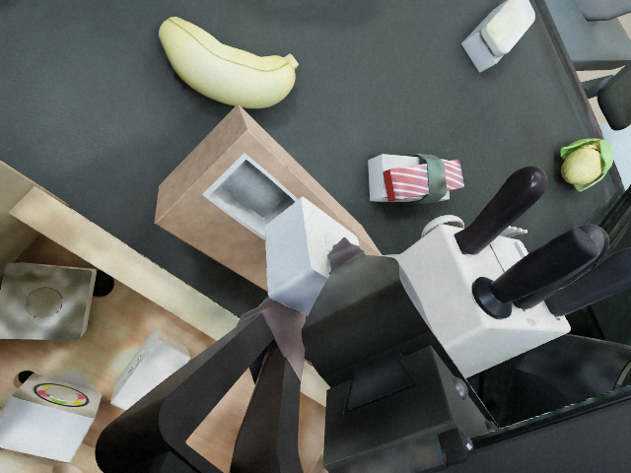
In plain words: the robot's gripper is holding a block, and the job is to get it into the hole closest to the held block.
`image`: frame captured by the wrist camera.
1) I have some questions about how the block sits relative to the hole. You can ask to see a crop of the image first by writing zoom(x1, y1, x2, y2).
zoom(190, 90, 430, 330)
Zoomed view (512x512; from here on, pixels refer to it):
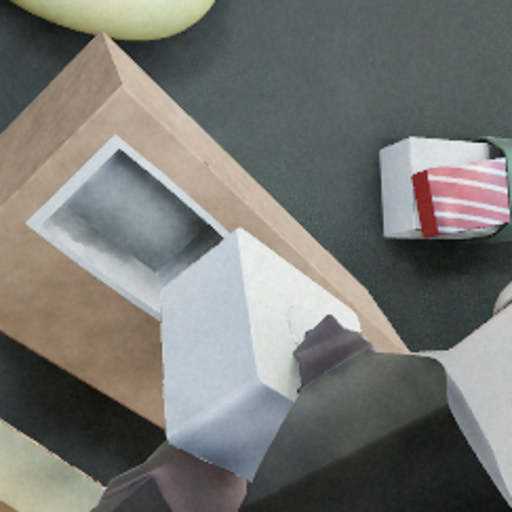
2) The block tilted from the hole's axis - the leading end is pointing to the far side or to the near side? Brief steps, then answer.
If it were straight, the block would be seen about 38° from end-on
It's seen about 46° from end-on
Its rear end leans 46 - 38 = 8° to the far side, so its leading end points to the near side
Answer: near side
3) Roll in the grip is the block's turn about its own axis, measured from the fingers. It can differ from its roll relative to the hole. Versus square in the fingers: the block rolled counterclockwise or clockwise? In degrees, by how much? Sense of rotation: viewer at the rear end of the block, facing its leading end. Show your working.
Across its leading end, its midline runs from (225, 326) to (300, 272)
Square in the fingers, that would run from (220, 322) to (305, 276)
So it's rolled about 9° counterclockwise
Answer: 9 degrees counterclockwise
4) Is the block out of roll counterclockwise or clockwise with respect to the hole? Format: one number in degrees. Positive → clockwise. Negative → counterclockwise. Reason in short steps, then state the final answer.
Across its leading end, its midline runs from (225, 326) to (300, 272)
Matched to the hole, that would run from (222, 324) to (303, 274)
So it's rolled about 4° counterclockwise
Answer: -4
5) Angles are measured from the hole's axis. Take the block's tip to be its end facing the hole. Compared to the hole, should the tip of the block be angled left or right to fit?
Left.
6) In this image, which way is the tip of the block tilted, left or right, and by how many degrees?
Right, 11 degrees
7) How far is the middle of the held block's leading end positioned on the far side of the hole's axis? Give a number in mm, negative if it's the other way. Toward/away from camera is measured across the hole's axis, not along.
6.0
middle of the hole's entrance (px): (147, 241)
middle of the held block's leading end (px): (262, 299)
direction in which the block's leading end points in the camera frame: [-0.12, -0.73, 0.68]
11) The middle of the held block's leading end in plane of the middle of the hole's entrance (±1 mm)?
no
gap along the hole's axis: 28.3 mm
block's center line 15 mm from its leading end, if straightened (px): (283, 343)
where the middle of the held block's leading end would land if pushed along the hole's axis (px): (229, 233)
